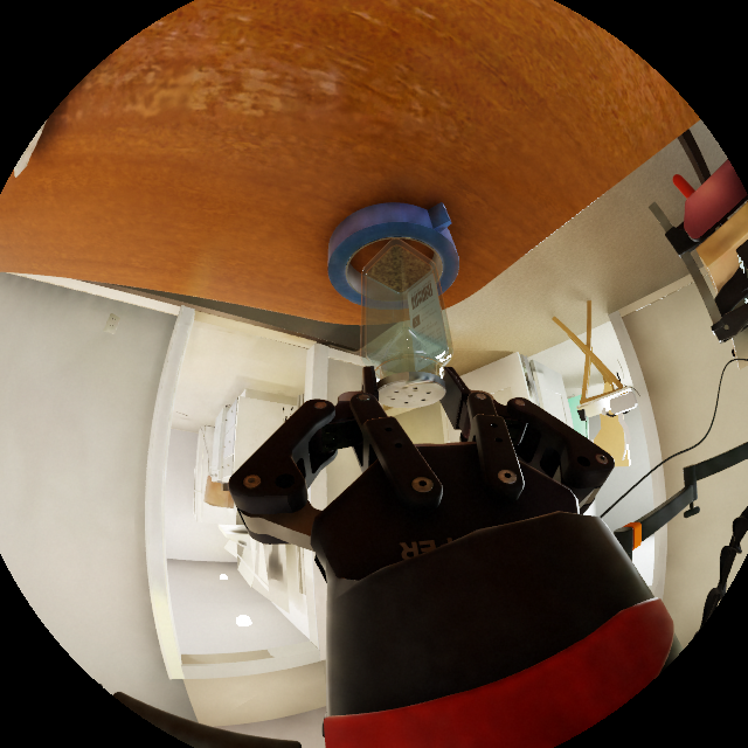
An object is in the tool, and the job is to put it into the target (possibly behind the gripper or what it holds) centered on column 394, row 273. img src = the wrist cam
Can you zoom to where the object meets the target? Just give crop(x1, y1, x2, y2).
crop(240, 160, 530, 450)
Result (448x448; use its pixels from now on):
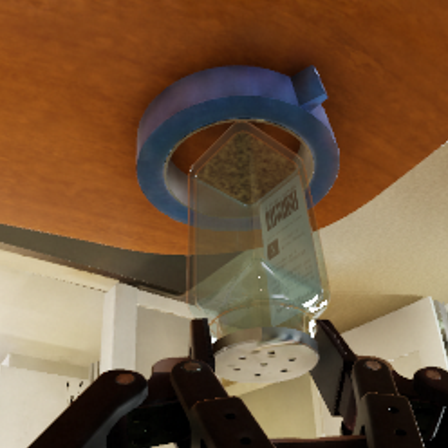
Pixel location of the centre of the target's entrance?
(239, 174)
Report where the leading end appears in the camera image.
(245, 163)
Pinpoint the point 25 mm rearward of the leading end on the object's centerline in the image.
(249, 199)
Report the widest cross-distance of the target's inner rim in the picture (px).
145
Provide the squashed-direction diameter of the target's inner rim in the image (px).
95
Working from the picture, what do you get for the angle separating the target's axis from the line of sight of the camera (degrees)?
47.4
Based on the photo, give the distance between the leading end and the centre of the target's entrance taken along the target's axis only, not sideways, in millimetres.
8.4
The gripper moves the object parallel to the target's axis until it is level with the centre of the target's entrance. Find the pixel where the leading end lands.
(244, 151)
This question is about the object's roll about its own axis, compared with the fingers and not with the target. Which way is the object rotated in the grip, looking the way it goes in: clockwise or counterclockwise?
clockwise
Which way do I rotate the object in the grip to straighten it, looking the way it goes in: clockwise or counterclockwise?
counterclockwise
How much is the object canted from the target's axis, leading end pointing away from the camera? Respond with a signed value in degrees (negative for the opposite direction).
5.0
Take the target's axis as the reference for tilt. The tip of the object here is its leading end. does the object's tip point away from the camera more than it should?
yes
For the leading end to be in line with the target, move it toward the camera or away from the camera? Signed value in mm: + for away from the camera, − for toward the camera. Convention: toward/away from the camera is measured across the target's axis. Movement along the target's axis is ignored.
17.2
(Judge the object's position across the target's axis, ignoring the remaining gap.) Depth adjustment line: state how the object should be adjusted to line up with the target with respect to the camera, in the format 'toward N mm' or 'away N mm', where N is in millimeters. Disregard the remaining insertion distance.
away 17.2 mm
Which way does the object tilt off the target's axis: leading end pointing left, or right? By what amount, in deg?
1.1° right
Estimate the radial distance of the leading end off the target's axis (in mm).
17.6
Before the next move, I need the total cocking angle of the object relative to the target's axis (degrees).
5.2
